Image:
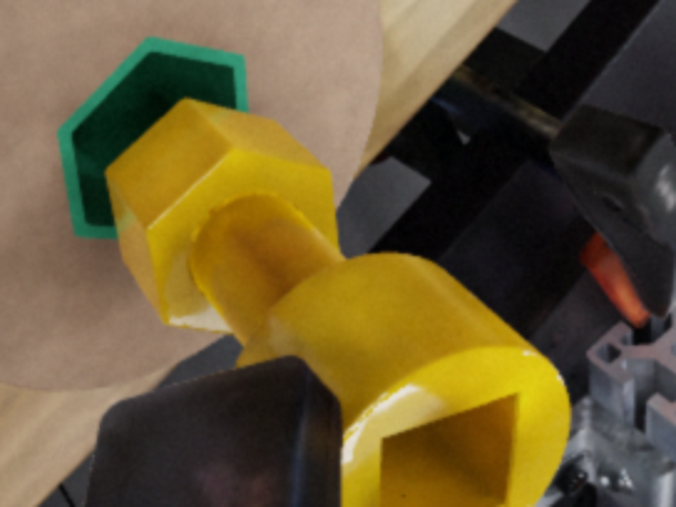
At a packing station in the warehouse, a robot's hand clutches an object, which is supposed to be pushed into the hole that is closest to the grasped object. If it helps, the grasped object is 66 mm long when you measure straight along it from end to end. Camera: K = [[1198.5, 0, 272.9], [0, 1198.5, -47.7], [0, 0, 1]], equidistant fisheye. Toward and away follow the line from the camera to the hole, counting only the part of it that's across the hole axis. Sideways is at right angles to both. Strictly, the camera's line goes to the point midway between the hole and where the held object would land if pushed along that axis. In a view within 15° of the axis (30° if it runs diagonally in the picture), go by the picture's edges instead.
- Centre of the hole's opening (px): (160, 145)
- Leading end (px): (198, 190)
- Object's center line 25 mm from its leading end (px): (270, 276)
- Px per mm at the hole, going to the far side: 5.2
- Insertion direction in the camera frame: [-0.61, -0.31, 0.73]
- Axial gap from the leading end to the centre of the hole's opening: 7 mm
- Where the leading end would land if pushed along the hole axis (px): (171, 168)

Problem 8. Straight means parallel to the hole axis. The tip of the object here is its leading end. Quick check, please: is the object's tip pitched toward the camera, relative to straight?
No

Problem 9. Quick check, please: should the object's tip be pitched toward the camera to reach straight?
Yes

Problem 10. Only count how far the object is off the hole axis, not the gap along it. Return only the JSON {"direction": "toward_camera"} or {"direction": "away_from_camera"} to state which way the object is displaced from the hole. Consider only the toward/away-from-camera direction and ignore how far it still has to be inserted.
{"direction": "away_from_camera"}

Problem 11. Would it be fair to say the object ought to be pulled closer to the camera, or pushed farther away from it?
pulled
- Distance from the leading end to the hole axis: 5 mm
